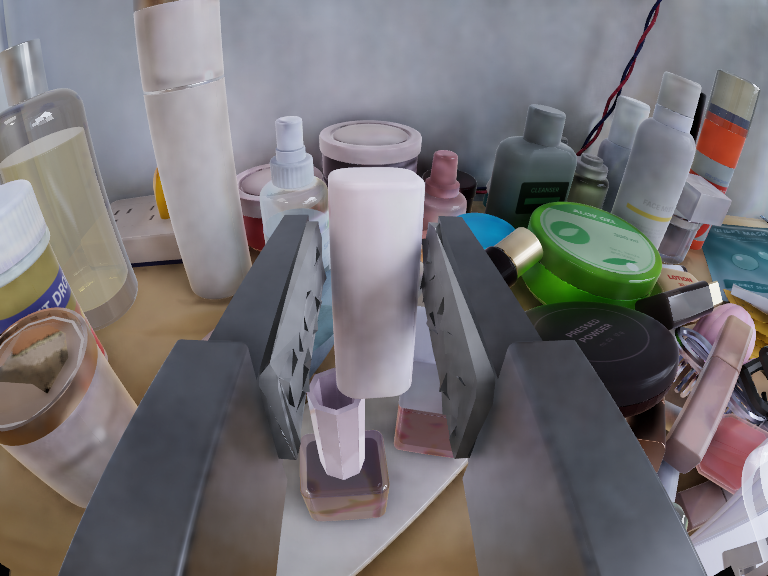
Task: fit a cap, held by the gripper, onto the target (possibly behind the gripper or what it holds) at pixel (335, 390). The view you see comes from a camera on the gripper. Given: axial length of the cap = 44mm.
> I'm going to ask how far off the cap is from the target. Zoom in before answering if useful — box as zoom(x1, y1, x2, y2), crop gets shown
zoom(190, 110, 570, 490)
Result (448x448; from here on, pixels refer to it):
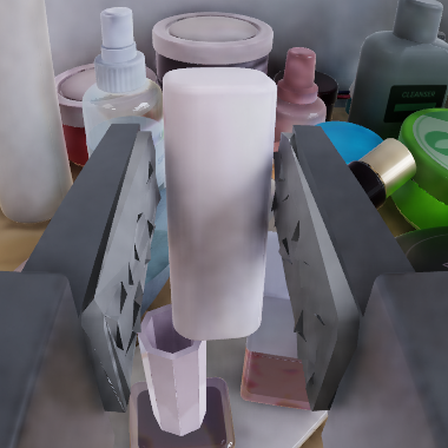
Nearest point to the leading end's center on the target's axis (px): (169,303)
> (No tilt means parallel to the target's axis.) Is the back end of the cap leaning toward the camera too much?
No
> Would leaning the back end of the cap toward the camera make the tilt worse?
No
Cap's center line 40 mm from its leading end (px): (217,98)
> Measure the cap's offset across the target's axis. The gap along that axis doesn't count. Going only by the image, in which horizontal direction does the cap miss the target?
Rightward
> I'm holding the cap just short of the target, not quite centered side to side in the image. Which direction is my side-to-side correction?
Leftward.
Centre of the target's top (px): (171,330)
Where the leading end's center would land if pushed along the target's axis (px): (214,338)
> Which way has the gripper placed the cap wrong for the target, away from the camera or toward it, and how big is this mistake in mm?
Toward the camera, 2.3 mm.
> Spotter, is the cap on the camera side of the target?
Yes
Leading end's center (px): (215,311)
